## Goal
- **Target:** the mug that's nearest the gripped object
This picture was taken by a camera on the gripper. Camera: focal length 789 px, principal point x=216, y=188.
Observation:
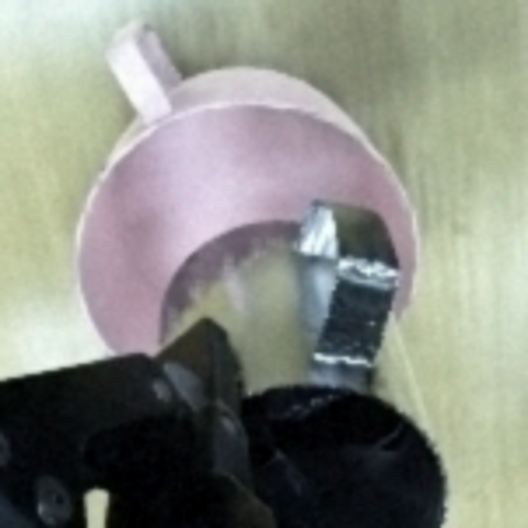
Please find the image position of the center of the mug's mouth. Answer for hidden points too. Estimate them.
x=246, y=268
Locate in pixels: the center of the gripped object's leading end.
x=274, y=323
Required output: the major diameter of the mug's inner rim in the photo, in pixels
335
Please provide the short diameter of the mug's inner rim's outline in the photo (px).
300
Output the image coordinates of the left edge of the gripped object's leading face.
x=162, y=337
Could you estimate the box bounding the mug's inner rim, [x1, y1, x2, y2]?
[79, 105, 413, 408]
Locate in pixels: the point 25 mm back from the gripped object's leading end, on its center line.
x=280, y=365
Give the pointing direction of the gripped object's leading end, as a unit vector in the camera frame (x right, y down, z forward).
[-0.01, -0.34, 0.94]
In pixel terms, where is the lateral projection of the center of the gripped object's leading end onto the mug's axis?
x=250, y=308
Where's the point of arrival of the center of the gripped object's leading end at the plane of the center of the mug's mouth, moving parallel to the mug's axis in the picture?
x=267, y=282
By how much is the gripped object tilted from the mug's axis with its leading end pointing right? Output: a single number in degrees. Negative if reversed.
0.0
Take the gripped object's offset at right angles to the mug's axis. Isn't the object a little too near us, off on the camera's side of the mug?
No
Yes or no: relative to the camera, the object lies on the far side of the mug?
Yes
